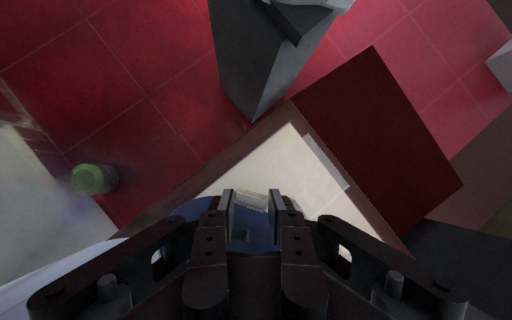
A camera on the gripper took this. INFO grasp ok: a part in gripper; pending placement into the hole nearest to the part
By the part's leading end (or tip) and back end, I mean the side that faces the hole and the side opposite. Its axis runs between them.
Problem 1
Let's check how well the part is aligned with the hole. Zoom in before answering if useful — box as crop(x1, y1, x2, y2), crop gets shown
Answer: crop(150, 150, 300, 300)
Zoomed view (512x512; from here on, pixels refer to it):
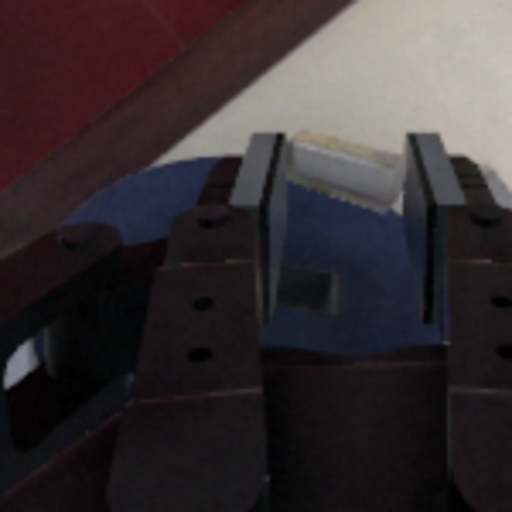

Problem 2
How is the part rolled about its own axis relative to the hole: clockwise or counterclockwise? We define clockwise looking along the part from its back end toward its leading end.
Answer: Clockwise

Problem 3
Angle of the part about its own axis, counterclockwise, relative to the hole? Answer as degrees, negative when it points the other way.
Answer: -25.6

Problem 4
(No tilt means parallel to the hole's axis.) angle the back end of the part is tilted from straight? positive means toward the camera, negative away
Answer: -4.8°

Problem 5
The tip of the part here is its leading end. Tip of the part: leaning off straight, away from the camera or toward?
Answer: Toward

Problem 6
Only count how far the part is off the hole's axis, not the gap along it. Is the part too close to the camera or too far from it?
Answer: Too far

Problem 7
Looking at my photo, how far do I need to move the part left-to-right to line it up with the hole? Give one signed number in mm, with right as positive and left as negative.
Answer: -13.0 mm

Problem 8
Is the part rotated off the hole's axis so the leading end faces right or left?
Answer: Right

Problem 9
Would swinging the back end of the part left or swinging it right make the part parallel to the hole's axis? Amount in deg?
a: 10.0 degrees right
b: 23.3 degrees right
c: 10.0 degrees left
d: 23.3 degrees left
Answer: a

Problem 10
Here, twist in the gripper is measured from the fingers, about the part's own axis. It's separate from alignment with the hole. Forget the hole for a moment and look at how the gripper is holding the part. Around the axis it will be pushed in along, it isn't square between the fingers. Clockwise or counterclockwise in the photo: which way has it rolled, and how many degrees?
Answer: clockwise, 26.6 degrees

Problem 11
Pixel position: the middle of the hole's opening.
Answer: (258, 281)

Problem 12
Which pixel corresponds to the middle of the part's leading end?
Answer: (340, 193)

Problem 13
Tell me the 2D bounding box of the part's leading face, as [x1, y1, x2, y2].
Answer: [283, 172, 399, 216]

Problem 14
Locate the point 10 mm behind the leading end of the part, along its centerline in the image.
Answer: (342, 152)

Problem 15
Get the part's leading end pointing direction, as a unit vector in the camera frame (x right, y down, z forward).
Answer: [-0.04, 0.93, 0.35]

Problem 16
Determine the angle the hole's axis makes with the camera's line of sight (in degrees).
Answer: 45.2 degrees

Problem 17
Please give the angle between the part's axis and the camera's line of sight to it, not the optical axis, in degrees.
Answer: 57.3 degrees

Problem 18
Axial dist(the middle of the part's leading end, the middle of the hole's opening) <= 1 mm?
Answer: No

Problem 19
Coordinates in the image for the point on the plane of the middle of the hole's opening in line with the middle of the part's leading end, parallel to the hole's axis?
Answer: (325, 254)
